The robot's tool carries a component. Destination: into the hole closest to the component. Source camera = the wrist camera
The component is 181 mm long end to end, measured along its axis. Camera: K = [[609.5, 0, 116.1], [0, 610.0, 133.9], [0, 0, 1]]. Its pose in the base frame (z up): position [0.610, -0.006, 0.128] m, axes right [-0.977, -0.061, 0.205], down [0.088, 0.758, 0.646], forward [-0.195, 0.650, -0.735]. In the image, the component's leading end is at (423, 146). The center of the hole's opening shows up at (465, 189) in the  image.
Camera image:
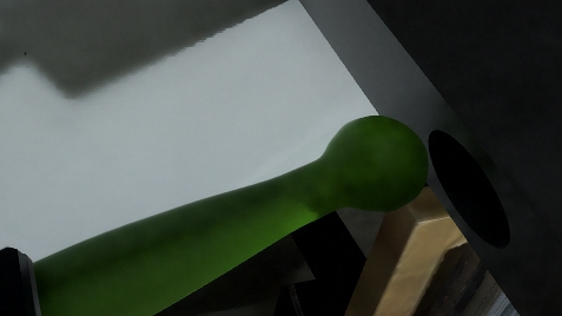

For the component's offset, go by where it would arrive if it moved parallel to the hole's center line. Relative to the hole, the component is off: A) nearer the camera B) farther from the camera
A
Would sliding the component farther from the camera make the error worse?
No
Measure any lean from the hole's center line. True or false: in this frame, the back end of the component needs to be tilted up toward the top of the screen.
False
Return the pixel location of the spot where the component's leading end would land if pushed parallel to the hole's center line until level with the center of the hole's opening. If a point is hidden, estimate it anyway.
(439, 138)
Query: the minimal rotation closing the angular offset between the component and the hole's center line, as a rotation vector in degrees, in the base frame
[2, -3, 1]
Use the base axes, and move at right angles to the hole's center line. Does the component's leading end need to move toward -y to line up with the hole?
no
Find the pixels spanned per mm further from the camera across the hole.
1.7
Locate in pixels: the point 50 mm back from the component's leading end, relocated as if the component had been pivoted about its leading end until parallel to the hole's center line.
(174, 263)
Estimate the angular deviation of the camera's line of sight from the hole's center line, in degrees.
74°
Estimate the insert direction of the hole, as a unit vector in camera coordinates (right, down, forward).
[0.88, -0.45, -0.15]
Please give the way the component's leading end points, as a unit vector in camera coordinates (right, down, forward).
[0.89, -0.41, -0.19]
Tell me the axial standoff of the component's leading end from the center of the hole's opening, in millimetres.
3.1 mm
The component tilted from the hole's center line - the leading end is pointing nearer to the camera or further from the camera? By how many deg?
nearer, 1°
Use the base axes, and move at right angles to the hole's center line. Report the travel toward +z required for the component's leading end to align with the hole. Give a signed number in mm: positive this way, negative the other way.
6.8
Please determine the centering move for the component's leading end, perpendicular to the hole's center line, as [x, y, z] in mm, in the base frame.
[-3.8, 6.6, 6.8]
